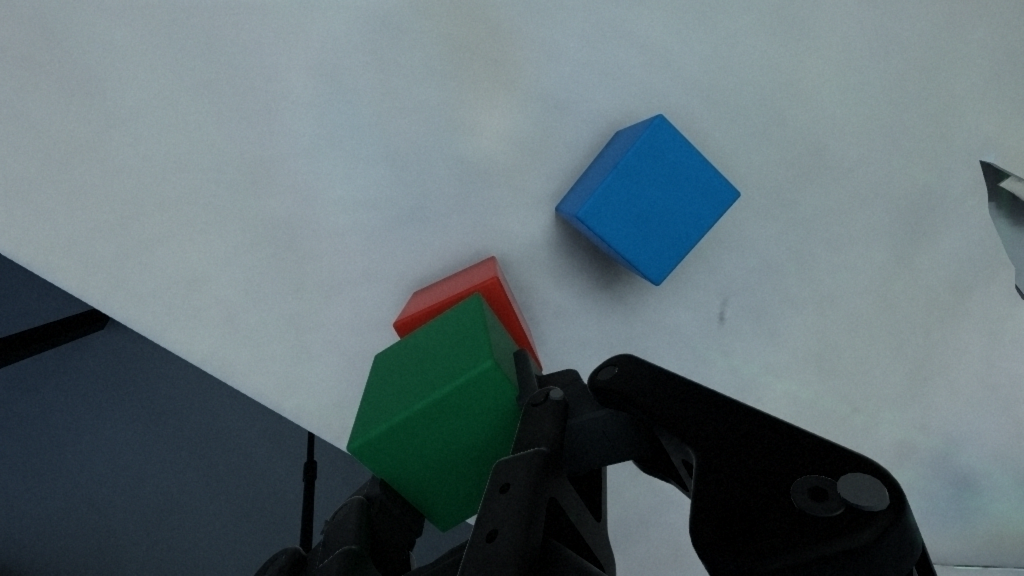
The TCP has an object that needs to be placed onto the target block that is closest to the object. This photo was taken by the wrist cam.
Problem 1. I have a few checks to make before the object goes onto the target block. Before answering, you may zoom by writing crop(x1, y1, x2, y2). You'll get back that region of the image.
crop(290, 220, 600, 530)
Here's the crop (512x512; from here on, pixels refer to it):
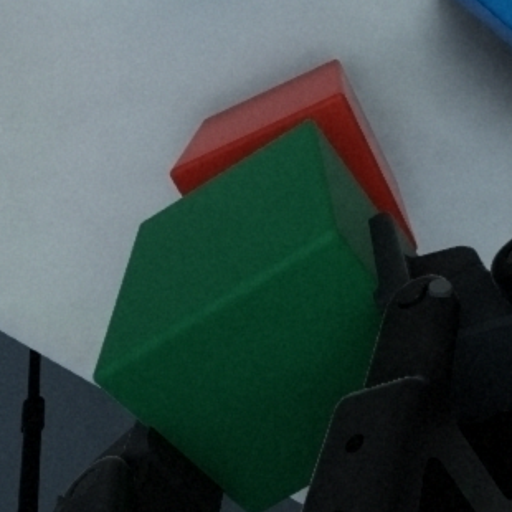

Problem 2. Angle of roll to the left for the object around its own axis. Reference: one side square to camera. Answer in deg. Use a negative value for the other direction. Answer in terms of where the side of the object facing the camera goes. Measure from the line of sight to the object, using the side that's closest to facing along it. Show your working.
Across its leading end, its midline runs from (198, 287) to (362, 187)
Square to the camera, that would run from (179, 247) to (375, 229)
So it's rolled about 31° to the left
Answer: 31

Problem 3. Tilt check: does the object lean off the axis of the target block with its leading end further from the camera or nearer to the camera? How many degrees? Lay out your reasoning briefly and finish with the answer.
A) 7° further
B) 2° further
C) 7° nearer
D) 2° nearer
If it were straight, the object would be seen about 27° from end-on
It's seen about 34° from end-on
Its rear end leans 34 - 27 = 7° further from the camera, so its leading end points nearer to the camera
Answer: C

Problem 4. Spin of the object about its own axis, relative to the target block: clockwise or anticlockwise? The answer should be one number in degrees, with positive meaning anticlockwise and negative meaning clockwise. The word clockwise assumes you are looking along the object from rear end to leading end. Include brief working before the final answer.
Across its leading end, its midline runs from (198, 287) to (362, 187)
Matched to the target block, that would run from (191, 279) to (368, 196)
So it's rolled about 7° anticlockwise
Answer: 7

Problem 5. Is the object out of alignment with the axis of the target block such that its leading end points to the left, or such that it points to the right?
Left

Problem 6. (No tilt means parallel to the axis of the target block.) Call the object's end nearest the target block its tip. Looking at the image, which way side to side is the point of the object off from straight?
Left

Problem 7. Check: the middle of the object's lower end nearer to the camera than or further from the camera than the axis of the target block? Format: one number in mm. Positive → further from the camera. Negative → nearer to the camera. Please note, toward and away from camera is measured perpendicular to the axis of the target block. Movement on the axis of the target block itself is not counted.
5.0

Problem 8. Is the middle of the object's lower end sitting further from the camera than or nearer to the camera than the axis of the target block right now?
Further
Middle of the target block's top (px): (297, 214)
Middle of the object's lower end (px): (279, 238)
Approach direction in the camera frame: [-0.07, -0.26, 0.96]
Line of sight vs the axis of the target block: 25°
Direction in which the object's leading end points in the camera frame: [-0.16, -0.38, 0.91]
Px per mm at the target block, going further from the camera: 3.5
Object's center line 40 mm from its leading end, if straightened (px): (266, 332)
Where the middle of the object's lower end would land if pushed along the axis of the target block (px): (280, 230)
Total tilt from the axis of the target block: 9°
